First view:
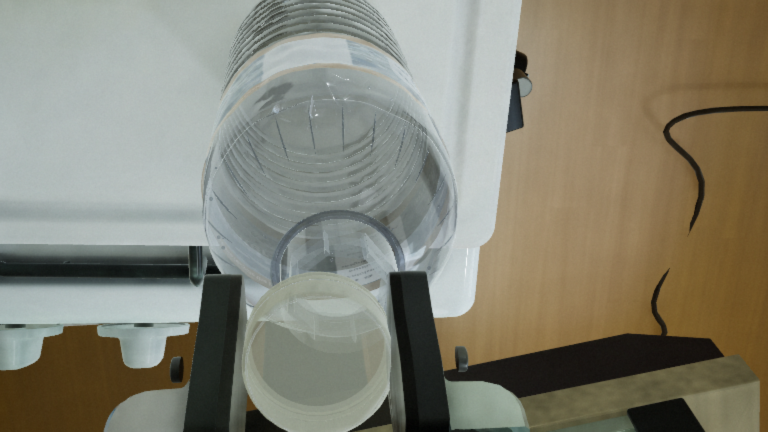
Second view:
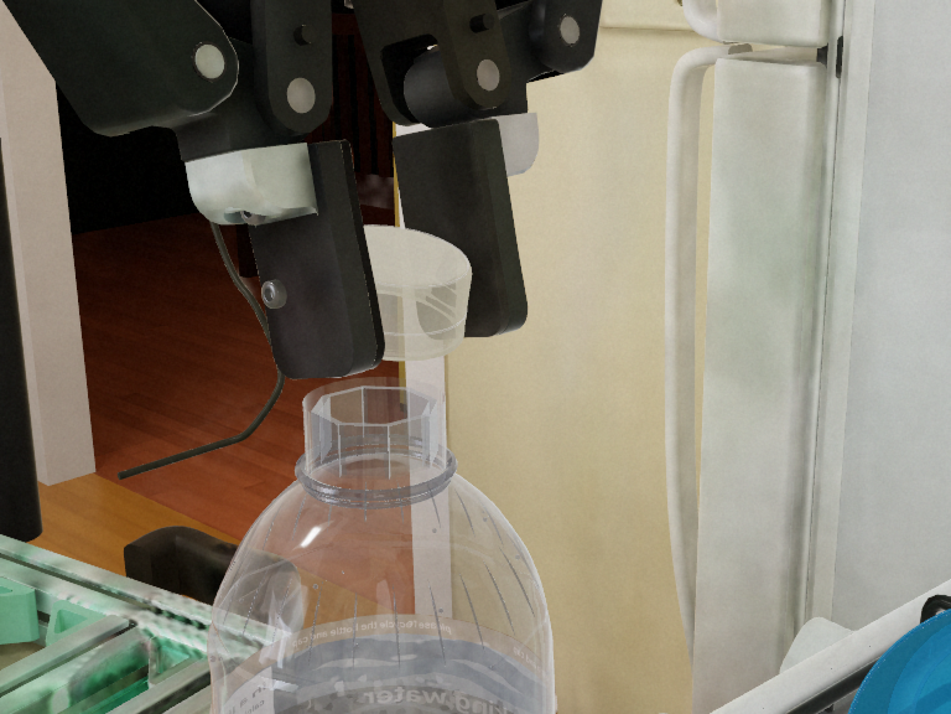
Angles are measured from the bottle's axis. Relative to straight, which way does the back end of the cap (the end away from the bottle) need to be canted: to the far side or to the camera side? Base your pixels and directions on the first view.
Far side
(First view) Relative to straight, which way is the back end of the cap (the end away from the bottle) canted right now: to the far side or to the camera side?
Camera side
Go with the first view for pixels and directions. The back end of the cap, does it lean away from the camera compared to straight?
No
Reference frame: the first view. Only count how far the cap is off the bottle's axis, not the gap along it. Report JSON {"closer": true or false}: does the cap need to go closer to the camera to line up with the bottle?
{"closer": true}
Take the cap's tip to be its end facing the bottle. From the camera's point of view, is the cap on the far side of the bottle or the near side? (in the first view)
The far side
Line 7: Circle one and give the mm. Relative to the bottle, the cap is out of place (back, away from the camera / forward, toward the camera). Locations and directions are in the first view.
Back, away from the camera, 2.0 mm
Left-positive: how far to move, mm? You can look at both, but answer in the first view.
-5.2 mm
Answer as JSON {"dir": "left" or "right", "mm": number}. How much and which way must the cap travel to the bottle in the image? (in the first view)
{"dir": "right", "mm": 5.2}
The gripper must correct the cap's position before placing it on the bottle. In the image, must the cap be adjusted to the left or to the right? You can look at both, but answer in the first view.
To the right
